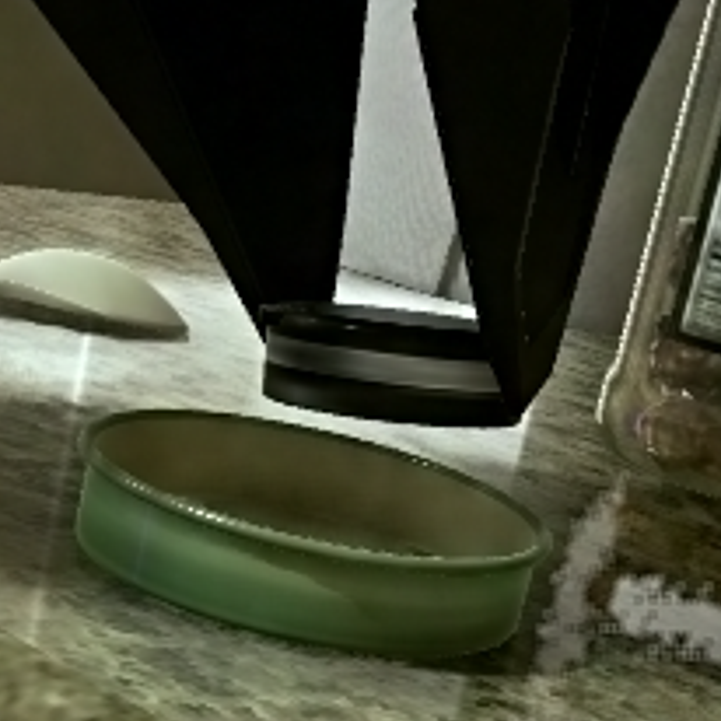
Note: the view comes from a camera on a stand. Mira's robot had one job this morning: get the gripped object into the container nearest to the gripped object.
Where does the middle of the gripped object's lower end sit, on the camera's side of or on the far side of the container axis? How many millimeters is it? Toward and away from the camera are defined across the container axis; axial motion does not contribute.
Can't tell exactly from this view: somewhere between 0 mm and 11 mm to the far side. A closer look or another angle would help.
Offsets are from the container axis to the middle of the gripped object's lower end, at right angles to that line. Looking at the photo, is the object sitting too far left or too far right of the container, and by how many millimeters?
Too far right, 8 mm
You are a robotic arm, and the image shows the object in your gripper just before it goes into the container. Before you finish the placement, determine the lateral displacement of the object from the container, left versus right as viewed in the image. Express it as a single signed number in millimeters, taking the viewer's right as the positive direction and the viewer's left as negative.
+8 mm
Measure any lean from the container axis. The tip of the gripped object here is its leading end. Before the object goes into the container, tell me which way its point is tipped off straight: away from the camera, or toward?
Toward
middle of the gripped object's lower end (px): [392, 408]
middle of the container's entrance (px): [321, 480]
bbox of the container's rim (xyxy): [94, 411, 539, 557]
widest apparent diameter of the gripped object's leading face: 261 px
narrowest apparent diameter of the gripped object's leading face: 28 px
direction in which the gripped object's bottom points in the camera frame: [-0.12, 0.97, 0.22]
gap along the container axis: 12 mm
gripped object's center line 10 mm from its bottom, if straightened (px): [406, 346]
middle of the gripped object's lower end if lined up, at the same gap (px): [338, 402]
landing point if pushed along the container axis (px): [374, 485]
